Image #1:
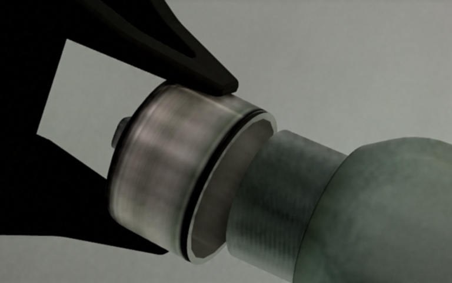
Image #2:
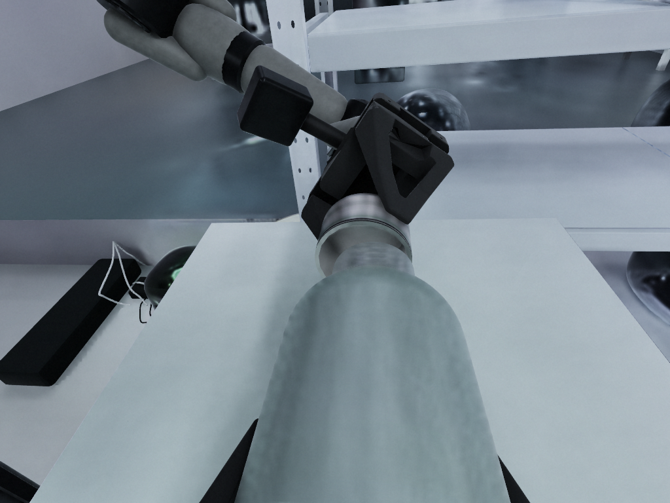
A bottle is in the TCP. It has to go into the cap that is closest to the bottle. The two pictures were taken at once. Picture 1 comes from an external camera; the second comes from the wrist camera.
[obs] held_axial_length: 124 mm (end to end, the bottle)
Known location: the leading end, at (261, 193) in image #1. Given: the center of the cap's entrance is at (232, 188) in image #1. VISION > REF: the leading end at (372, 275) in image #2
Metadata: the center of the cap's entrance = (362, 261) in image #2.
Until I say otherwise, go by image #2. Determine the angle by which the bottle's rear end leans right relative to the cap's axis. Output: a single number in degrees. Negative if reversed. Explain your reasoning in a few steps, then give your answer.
Leading end at (372, 275)
50 mm back along its center line: (371, 353)
If it were straight, that would be at (368, 359)
The difference has a component of 2.5 px right
At about 2.51 px/mm, that's 2.5 / 2.51 = 1.0 mm
Its rear end leans asin(1.0 / 50) = 1° that way, so its leading end points left
Answer: 1

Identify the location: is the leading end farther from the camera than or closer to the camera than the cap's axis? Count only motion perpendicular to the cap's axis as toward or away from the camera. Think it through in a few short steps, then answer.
Image #2: leading end at (372, 275), cap at (362, 261)
Image #1: leading end at (261, 193), cap at (232, 188)
Let g be the gap along the axis, d the offset away from image #2's camera, and s the offset to the right in image #2
s ≈ 5.8 mm
In image #2 it looks 6.9 mm out along the axis: 0.64 g + 0.77 d - 0.02 s = 6.9
In image #1 it looks 8.5 mm out along the axis: 0.95 g + 0.25 d + 0.18 s = 8.5
Solving: g = 7.0 mm, d = 3.3 mm
Answer: farther

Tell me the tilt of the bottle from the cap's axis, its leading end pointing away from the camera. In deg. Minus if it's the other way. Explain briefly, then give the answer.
If it were straight, the bottle would be seen about 42° from end-on
It's seen about 38° from end-on
Its rear end leans 42 - 38 = 4° closer to the camera, so its leading end points farther from the camera
Answer: 4
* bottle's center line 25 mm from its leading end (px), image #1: (333, 225)
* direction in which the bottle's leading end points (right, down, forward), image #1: [-0.85, -0.37, 0.37]
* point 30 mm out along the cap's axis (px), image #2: (359, 303)
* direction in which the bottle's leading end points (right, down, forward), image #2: [0.10, -0.56, 0.82]
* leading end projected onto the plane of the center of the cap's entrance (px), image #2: (373, 267)
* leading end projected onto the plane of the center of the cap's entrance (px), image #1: (242, 183)
